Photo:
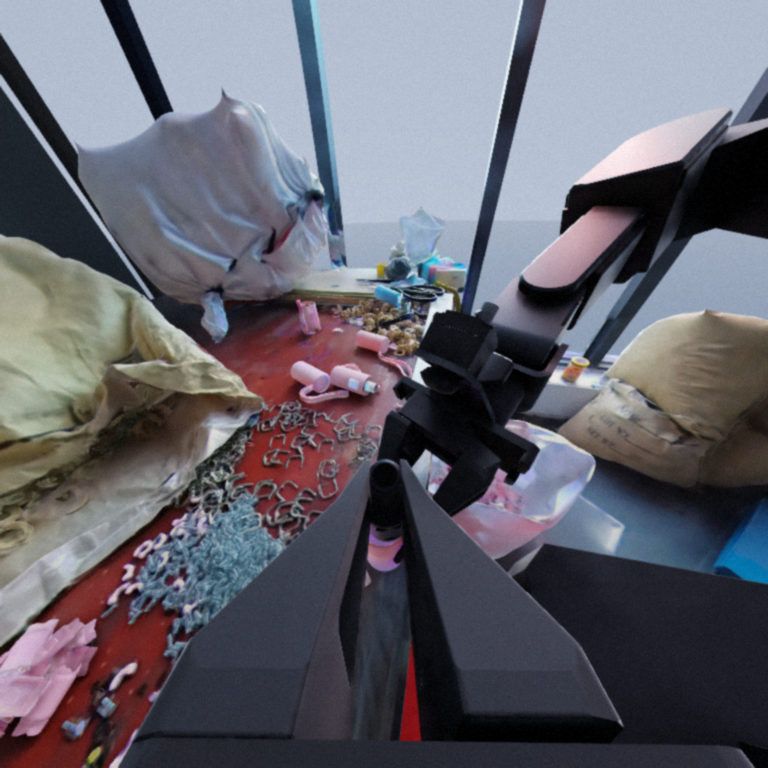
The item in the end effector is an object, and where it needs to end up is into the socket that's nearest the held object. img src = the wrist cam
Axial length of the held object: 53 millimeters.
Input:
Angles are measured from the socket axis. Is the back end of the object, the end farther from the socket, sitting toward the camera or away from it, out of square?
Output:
Toward the camera
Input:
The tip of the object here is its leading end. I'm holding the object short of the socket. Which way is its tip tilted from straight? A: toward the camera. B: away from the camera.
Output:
B
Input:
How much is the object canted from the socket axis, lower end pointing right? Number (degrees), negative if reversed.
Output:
0
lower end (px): (386, 514)
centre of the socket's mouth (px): (382, 518)
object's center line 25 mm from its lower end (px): (385, 498)
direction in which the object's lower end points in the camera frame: [0.02, 0.72, 0.70]
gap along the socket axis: 8 mm
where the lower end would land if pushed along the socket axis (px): (386, 519)
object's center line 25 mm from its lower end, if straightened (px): (385, 495)
